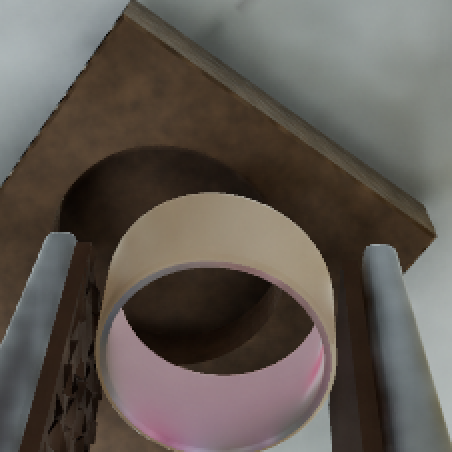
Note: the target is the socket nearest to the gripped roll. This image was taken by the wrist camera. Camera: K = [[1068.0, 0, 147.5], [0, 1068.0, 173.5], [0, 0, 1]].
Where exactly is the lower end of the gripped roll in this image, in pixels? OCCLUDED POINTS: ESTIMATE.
[220, 291]
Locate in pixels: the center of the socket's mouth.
[167, 258]
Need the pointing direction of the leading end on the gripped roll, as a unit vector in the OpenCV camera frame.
[0.09, -0.44, 0.89]
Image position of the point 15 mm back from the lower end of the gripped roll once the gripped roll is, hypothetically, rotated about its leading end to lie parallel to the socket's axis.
[217, 342]
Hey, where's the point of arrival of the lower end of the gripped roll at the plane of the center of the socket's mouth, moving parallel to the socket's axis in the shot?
[222, 251]
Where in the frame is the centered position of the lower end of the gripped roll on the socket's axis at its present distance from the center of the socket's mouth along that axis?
[160, 299]
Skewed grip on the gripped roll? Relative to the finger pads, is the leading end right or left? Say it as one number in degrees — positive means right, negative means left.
0
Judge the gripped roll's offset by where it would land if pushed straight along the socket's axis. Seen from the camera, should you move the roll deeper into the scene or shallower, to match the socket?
Deeper
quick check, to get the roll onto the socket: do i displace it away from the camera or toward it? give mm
away from the camera, 2.3 mm
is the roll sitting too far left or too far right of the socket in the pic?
too far right
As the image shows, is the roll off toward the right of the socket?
Yes
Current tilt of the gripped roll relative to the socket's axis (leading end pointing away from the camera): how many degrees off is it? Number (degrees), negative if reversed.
-7
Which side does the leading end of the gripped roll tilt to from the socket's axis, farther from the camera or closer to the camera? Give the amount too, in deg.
Closer, 7 deg
